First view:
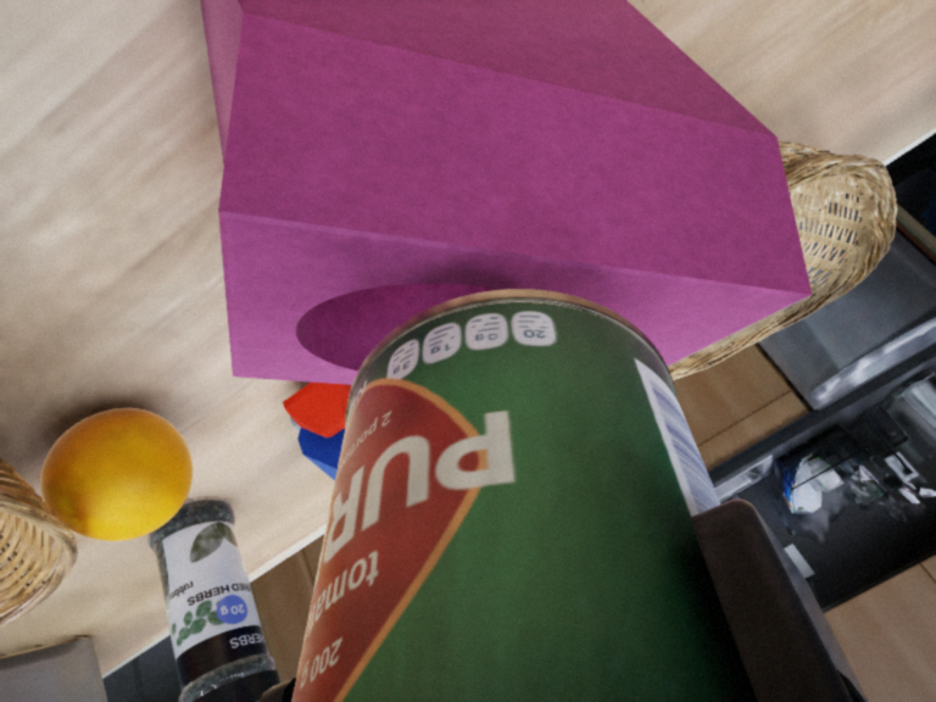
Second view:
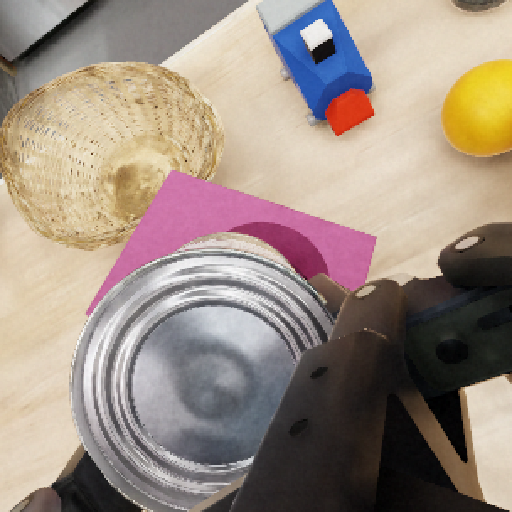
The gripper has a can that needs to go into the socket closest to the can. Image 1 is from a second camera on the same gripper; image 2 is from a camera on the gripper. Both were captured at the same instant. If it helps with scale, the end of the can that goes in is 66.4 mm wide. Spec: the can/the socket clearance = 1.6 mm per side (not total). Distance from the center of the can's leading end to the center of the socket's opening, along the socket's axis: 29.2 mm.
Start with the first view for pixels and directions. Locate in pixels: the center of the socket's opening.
(432, 340)

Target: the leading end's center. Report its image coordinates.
(509, 424)

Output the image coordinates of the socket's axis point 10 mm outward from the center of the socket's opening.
(432, 376)

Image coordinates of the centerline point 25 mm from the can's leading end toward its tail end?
(519, 526)

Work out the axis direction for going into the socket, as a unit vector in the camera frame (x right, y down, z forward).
[-0.02, -0.94, 0.33]

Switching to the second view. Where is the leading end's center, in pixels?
(226, 310)

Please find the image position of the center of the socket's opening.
(264, 278)

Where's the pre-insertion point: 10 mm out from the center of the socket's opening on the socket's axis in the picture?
(265, 270)

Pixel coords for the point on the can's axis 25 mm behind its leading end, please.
(224, 328)

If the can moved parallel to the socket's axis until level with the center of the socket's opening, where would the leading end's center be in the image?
(227, 329)

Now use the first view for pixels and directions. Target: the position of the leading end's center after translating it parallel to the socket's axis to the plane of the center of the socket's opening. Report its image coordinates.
(504, 295)

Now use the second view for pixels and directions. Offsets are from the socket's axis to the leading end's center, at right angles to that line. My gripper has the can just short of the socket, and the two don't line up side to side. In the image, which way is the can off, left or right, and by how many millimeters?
Left, 15.8 mm

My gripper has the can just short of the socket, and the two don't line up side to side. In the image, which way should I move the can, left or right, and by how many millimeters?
Right, 15.8 mm

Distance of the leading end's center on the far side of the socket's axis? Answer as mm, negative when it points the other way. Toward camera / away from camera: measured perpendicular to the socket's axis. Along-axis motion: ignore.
-28.8

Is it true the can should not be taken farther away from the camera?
No

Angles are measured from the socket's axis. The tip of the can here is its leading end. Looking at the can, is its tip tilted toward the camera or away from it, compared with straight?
away

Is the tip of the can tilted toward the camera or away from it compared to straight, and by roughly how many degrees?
Away from the camera, 33°
